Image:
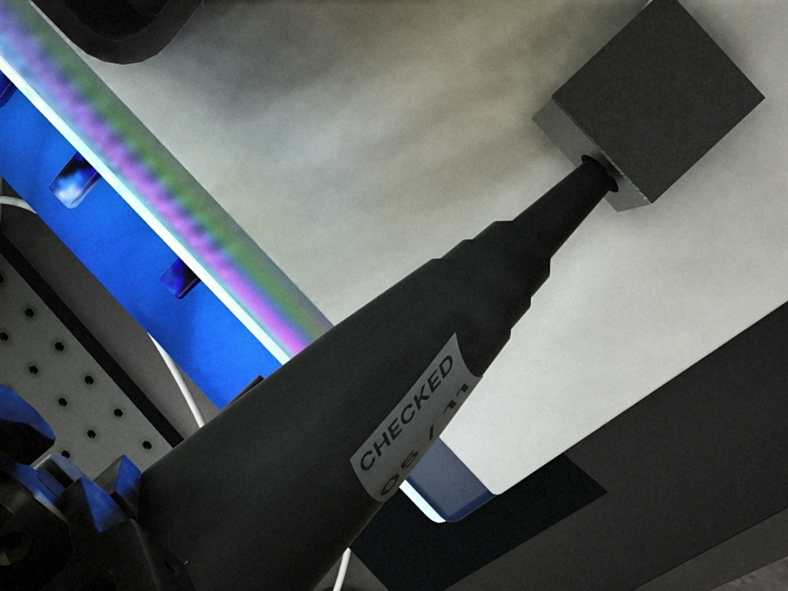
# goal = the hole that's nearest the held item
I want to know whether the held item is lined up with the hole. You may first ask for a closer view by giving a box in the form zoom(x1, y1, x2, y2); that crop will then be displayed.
zoom(490, 80, 680, 270)
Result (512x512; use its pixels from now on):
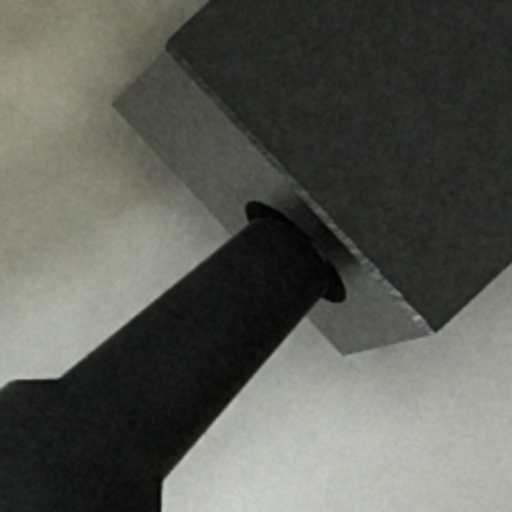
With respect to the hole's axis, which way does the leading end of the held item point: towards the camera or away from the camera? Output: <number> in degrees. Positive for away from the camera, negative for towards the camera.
12
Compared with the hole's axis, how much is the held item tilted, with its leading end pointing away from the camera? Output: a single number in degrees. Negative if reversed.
12
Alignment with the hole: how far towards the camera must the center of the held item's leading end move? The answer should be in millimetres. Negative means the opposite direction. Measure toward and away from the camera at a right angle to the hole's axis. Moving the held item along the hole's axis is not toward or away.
-1.9
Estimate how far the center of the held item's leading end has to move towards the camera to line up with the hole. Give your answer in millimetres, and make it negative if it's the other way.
-1.9
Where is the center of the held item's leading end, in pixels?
(288, 257)
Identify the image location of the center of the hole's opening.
(295, 252)
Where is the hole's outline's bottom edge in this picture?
(343, 302)
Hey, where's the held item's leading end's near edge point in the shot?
(307, 238)
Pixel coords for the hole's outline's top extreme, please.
(246, 203)
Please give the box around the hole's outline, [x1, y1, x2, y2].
[245, 201, 346, 303]
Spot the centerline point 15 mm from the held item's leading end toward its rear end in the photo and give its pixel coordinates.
(184, 357)
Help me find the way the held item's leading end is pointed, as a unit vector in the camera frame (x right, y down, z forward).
[0.72, -0.67, 0.19]
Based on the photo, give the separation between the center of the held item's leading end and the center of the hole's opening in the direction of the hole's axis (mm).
1.4
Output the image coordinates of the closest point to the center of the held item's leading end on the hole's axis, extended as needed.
(284, 262)
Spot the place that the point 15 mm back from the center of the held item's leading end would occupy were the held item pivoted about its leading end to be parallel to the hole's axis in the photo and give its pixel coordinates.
(175, 363)
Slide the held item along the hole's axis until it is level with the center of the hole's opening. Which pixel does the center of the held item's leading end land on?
(298, 247)
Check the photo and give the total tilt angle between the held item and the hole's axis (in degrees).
12
